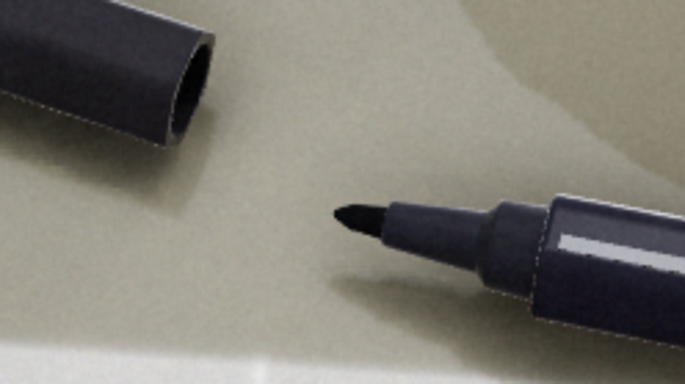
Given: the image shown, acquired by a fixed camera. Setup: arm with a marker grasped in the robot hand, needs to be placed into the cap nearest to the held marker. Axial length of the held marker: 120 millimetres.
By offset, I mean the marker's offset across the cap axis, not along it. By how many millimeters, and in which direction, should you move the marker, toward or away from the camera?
3.5 mm away from the camera
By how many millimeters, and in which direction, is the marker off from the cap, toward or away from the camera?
3.5 mm toward the camera
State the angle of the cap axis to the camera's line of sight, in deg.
76.9°
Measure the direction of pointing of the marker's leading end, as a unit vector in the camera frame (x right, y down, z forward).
[-0.96, -0.19, 0.22]
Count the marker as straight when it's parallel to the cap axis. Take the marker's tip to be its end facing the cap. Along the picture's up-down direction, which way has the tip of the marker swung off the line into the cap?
Downward
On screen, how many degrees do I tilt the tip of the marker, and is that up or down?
7.6°, up
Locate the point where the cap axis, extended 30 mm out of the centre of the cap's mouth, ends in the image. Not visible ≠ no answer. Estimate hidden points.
(526,202)
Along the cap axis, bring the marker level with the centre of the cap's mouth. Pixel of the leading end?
(159,153)
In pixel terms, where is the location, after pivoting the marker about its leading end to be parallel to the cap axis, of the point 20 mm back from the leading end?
(566,292)
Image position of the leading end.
(332,212)
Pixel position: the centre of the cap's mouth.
(190,89)
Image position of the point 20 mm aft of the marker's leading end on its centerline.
(574,260)
